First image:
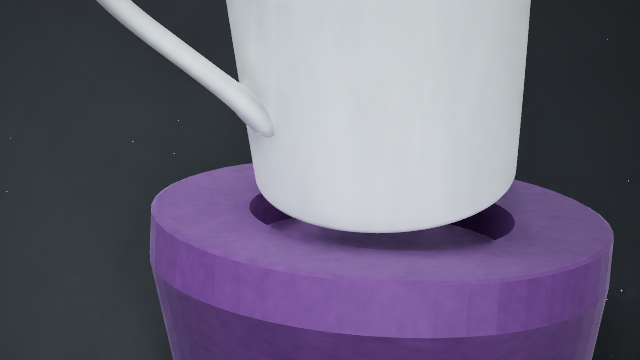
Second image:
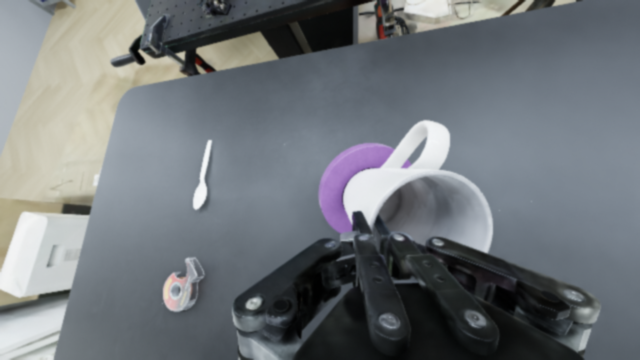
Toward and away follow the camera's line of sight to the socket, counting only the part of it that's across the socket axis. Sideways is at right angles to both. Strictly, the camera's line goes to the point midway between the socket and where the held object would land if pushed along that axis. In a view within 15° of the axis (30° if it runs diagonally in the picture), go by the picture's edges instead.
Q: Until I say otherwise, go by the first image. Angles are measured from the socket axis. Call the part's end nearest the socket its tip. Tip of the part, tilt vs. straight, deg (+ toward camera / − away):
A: -13°
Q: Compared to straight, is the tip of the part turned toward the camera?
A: No
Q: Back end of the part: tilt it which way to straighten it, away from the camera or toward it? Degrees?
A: Away from the camera, 13°
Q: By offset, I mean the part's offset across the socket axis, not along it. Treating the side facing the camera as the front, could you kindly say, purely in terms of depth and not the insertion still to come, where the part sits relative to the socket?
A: In front of it
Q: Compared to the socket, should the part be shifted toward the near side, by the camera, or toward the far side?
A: Toward the far side, 3 mm.
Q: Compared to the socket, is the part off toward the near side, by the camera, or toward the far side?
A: Toward the near side, 3 mm.
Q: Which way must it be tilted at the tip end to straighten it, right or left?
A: left
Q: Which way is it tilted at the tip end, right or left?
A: right
